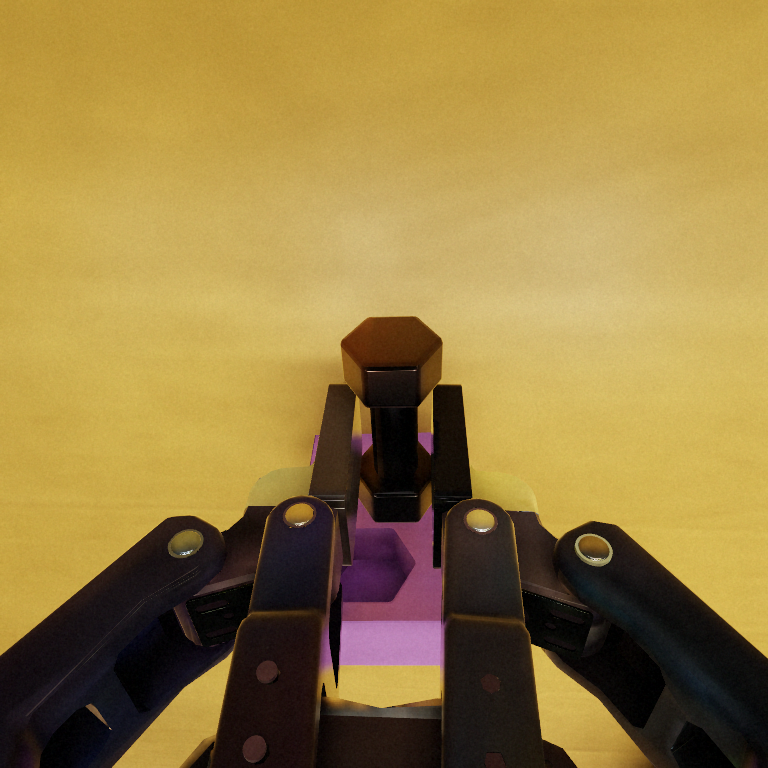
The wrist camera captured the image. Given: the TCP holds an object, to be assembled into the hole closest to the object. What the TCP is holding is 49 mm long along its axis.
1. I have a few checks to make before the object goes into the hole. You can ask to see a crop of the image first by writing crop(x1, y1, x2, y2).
crop(170, 270, 610, 710)
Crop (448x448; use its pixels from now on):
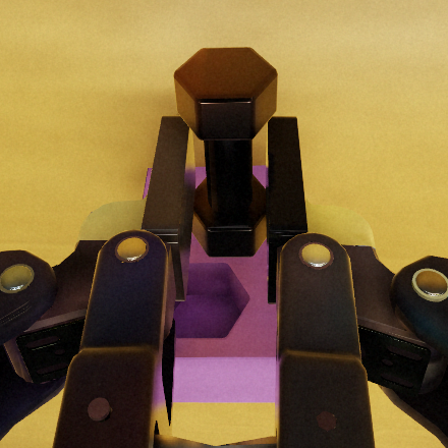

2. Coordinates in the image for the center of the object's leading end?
(231,230)

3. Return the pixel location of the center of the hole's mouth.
(202,298)

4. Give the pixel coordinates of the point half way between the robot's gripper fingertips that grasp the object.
(230,148)

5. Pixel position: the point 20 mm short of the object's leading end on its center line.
(229,173)

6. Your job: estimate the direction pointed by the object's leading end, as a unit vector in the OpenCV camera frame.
[0.04, 0.78, 0.62]

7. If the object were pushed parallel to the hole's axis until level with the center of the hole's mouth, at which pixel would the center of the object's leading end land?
(235,296)

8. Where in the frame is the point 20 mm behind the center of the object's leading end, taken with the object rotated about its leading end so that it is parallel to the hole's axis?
(227,173)

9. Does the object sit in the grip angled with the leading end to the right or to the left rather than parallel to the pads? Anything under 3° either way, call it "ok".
ok

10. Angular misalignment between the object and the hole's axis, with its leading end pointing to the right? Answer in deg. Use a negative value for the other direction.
-1

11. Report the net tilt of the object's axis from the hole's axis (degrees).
1
